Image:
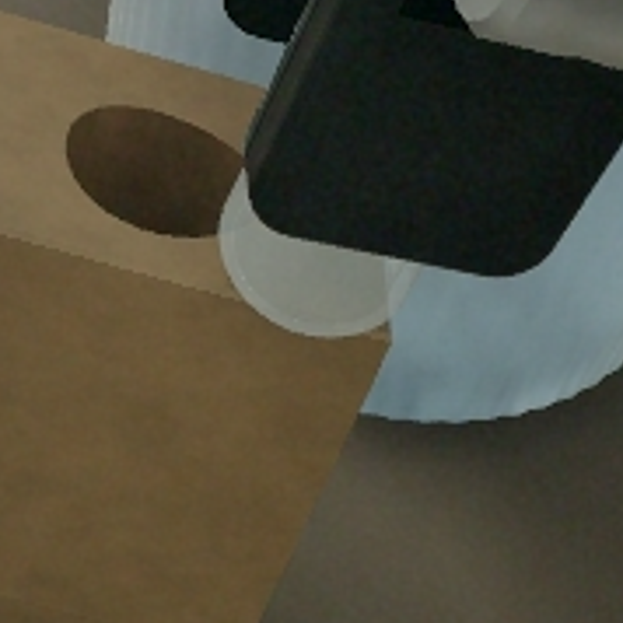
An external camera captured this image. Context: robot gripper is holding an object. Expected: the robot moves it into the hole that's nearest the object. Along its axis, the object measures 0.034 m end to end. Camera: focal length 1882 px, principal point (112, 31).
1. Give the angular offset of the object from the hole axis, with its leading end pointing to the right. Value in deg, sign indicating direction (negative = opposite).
-3

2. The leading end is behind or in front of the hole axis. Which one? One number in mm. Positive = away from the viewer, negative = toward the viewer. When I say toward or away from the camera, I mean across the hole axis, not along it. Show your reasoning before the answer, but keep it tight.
Leading end at (310, 259), hole at (163, 170)
Gap along the axis ≈ 2.6 mm
Pushed straight in, it lands at (299, 283)
Its miss has a component of 53.1 px toward the viewer
Scale that way ≈ 6.93 px/mm
Offset = 53.1 / 6.93 = 7.7 mm
Final answer: -7.7

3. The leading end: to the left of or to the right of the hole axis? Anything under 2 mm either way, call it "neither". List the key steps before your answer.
Leading end at (310, 259), hole at (163, 170)
Gap along the axis ≈ 2.6 mm
Pushed straight in, it lands at (299, 283)
Its miss has a component of 168.4 px to the right
Scale that way ≈ 12.32 px/mm
Offset = 168.4 / 12.32 = 13.7 mm
Final answer: Right

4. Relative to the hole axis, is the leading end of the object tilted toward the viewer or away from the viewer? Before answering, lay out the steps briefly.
If it were straight, the object would be seen about 56° from end-on
It's seen about 46° from end-on
Its back end leans 56 - 46 = 10° toward the viewer, so its leading end points away from the viewer
Final answer: Away

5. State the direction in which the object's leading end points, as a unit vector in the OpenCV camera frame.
[-0.27, 0.72, 0.64]

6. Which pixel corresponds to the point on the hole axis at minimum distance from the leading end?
(172, 146)
